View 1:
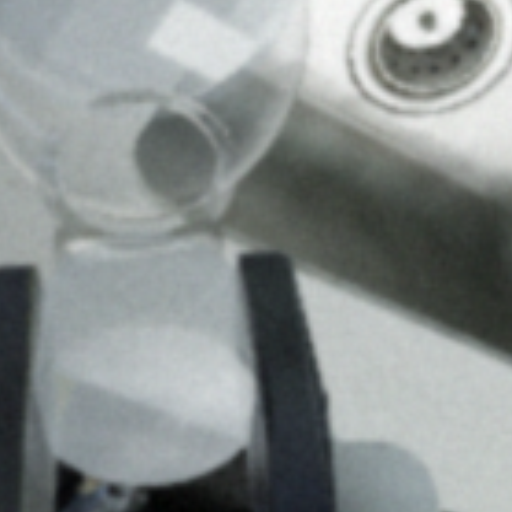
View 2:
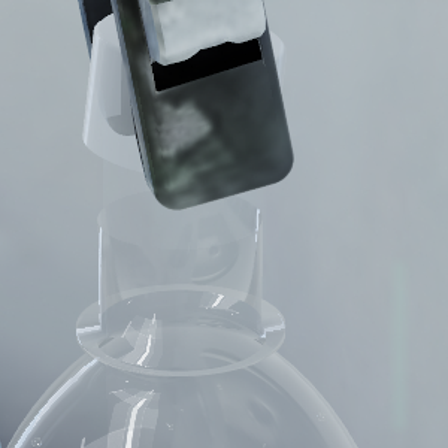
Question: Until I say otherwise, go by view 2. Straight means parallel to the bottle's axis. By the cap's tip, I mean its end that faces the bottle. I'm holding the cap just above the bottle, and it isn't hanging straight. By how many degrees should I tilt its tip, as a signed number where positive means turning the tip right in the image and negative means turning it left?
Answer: 7°

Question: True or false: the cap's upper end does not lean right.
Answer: false

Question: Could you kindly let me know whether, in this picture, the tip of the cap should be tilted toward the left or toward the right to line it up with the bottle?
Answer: The tip should be tilted toward the right.
